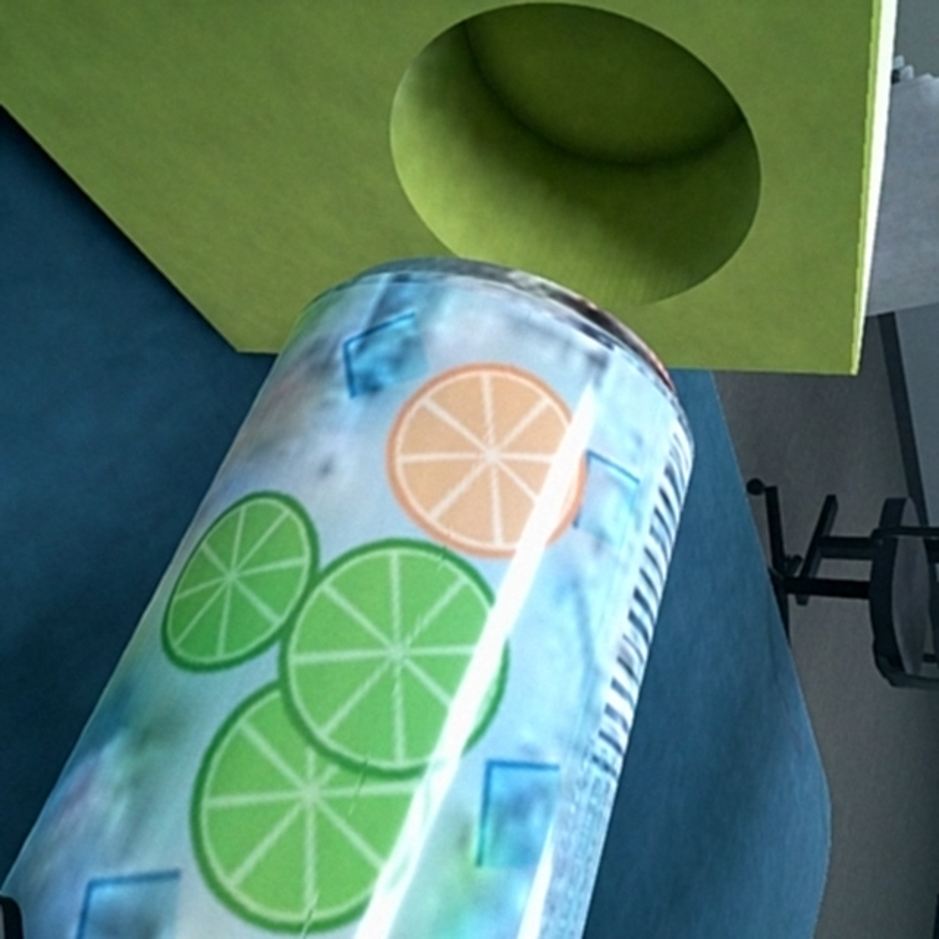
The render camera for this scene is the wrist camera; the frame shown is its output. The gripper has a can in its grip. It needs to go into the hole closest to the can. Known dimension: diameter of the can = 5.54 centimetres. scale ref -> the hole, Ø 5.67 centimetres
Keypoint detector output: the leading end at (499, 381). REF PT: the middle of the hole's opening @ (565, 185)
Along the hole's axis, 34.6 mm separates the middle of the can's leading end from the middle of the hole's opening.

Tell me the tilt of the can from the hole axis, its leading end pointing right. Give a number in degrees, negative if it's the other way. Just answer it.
1
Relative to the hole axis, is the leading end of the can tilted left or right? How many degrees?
right, 1°
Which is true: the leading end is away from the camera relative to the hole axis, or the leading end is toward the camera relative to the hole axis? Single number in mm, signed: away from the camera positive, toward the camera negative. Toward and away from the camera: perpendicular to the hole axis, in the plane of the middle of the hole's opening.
3.3
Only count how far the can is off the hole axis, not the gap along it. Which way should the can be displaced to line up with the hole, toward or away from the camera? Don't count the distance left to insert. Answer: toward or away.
toward
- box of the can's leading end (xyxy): [330, 251, 680, 473]
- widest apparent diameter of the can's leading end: 367 px
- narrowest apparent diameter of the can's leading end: 193 px
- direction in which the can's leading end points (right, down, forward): [0.32, -0.86, 0.40]
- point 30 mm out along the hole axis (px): (509, 341)
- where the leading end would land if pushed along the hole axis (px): (562, 201)
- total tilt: 1°
